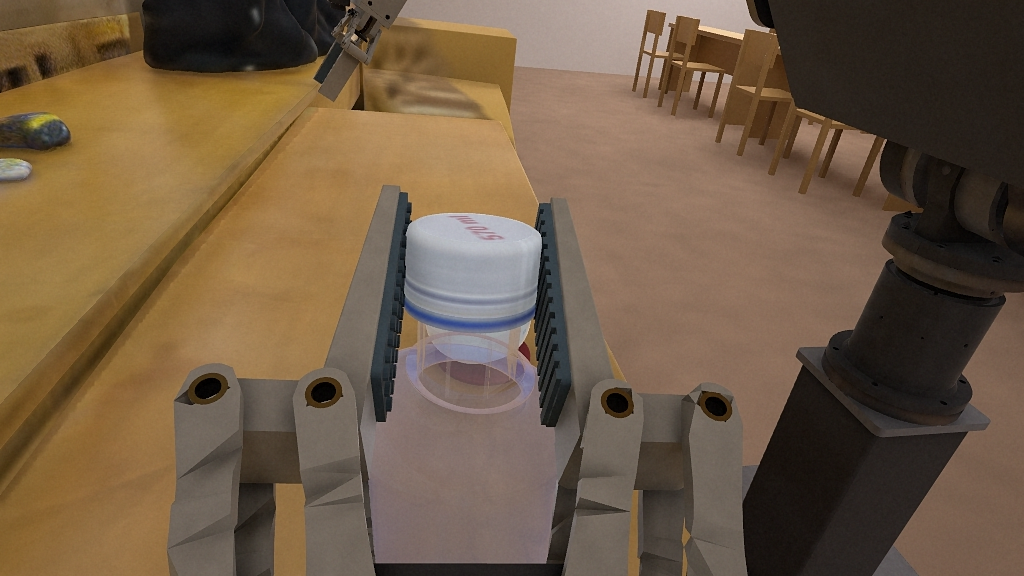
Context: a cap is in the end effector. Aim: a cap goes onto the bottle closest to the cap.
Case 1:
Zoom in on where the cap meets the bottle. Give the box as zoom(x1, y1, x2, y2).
zoom(360, 210, 570, 420)
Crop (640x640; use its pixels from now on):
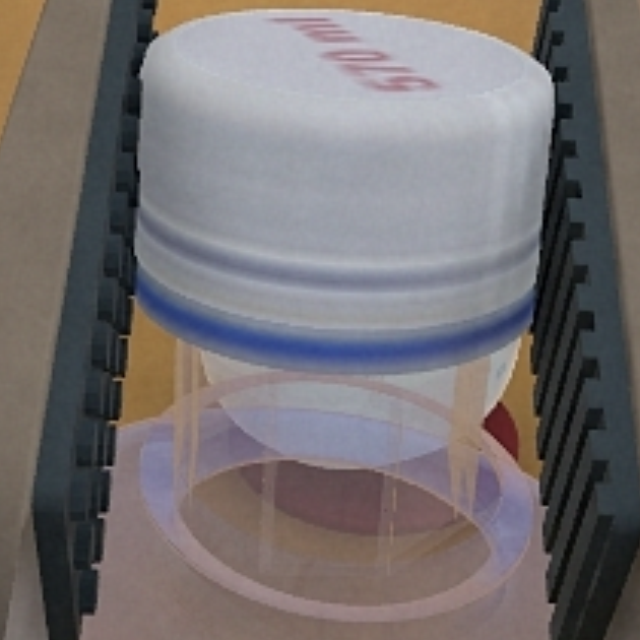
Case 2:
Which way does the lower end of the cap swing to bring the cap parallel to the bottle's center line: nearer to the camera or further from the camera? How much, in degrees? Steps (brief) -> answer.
Lower end at (335, 292)
20 mm back along its center line: (351, 62)
If it were straight, that would be at (349, 75)
The difference has a component of 16.7 px further from the camera
At about 5.13 px/mm, that's 16.7 / 5.13 = 3.3 mm
Its tail end leans asin(3.3 / 20) = 9° that way, so its lower end points nearer to the camera
=> 9 deg further
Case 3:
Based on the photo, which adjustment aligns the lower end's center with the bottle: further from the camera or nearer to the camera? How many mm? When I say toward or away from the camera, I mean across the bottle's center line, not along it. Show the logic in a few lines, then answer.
Lower end at (335, 292), bottle at (332, 318)
Gap along the axis ≈ 3.9 mm
Pushed straight on, it lands at (333, 331)
Its miss has a component of 12.7 px nearer to the camera
Scale that way ≈ 6.27 px/mm
Offset = 12.7 / 6.27 = 2.0 mm
=> 2.0 mm further
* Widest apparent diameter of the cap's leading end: 404 px
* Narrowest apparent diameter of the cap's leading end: 153 px
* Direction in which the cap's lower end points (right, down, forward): [-0.09, 0.94, 0.34]
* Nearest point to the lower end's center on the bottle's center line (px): (335, 280)
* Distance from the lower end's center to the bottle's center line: 2.0 mm
